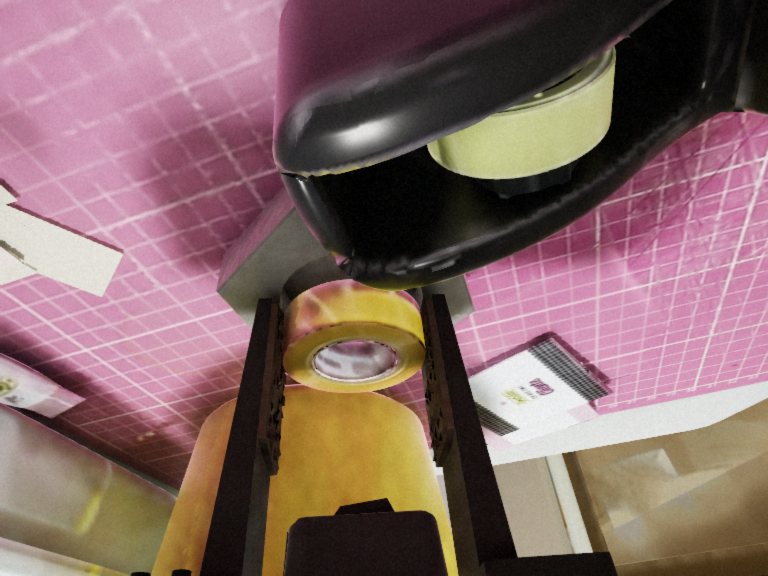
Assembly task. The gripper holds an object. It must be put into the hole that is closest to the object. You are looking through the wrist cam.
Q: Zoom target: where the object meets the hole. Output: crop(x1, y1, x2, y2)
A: crop(230, 190, 490, 450)
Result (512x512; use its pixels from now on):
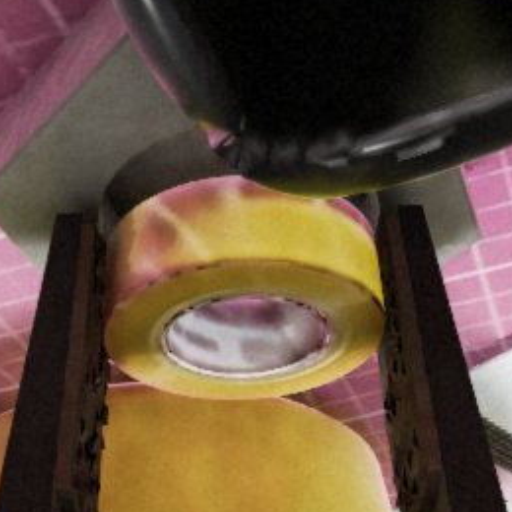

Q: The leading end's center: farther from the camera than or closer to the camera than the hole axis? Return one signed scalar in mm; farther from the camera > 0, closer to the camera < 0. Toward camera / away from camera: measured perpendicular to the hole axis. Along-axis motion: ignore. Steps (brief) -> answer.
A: Leading end at (242, 255), hole at (240, 222)
Gap along the axis ≈ 5.3 mm
Pushed straight in, it lands at (241, 231)
Its miss has a component of 8.5 px farther from the camera
Scale that way ≈ 3.72 px/mm
Offset = 8.5 / 3.72 = 2.3 mm
Answer: 2.3

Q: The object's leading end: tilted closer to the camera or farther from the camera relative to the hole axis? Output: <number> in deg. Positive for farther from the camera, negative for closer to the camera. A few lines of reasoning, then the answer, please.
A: If it were straight, the object would be seen about 52° from end-on
It's seen about 57° from end-on
Its rear end leans 57 - 52 = 5° farther from the camera, so its leading end points closer to the camera
Answer: -5
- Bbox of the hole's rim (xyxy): [98, 123, 379, 303]
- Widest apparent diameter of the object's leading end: 268 px
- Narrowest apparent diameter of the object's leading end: 147 px
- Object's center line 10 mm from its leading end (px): (244, 307)
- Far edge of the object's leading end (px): (244, 321)
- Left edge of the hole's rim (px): (100, 228)
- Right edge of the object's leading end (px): (374, 249)
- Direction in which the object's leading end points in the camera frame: [-0.07, -0.80, 0.59]
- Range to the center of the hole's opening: 16.7 cm
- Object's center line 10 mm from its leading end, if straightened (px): (244, 304)
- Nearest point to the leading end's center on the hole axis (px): (241, 247)
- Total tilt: 5°
